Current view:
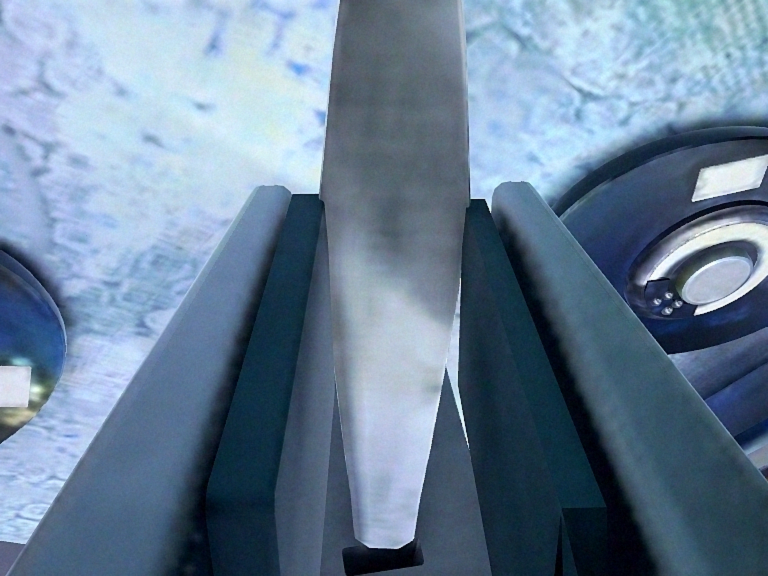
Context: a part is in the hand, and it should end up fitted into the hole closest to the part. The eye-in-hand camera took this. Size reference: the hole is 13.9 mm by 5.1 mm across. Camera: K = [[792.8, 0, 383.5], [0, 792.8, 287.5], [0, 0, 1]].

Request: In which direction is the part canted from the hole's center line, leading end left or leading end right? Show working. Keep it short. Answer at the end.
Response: Leading end at (384, 541)
50 mm back along its center line: (389, 358)
If it were straight, that would be at (413, 364)
The difference has a component of 24.4 px left
At about 8.69 px/mm, that's 24.4 / 8.69 = 2.8 mm
Its tail end leans asin(2.8 / 50) = 3° that way, so its leading end points right
Answer: right
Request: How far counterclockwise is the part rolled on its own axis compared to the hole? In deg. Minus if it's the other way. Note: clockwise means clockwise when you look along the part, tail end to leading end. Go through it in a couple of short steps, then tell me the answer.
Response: Across its leading end, its midline runs from (361, 540) to (406, 541)
Matched to the hole, that would run from (361, 544) to (406, 537)
So it's rolled about 12° clockwise
Answer: -12
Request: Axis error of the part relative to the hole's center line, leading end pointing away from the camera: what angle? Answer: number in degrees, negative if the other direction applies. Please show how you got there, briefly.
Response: If it were straight, the part would be seen about 23° from end-on
It's seen about 24° from end-on
Its tail end leans 24 - 23 = 1° farther from the camera, so its leading end points closer to the camera
Answer: -1
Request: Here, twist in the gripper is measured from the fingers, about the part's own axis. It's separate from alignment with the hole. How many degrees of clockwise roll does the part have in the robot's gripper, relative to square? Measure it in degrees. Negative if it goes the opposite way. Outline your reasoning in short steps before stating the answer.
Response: Across its leading end, its midline runs from (361, 540) to (406, 541)
Square in the fingers, that would run from (361, 541) to (406, 540)
So it's rolled about 2° clockwise
Answer: +2
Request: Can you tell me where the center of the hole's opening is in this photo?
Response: (382, 556)
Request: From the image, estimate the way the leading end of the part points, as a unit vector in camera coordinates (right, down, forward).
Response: [-0.01, 0.66, 0.75]
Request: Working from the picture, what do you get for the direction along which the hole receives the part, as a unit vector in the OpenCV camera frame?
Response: [-0.07, 0.65, 0.76]
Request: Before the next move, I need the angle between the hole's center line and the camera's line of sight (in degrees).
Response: 22°
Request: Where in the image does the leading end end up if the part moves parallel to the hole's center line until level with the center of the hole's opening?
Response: (380, 565)
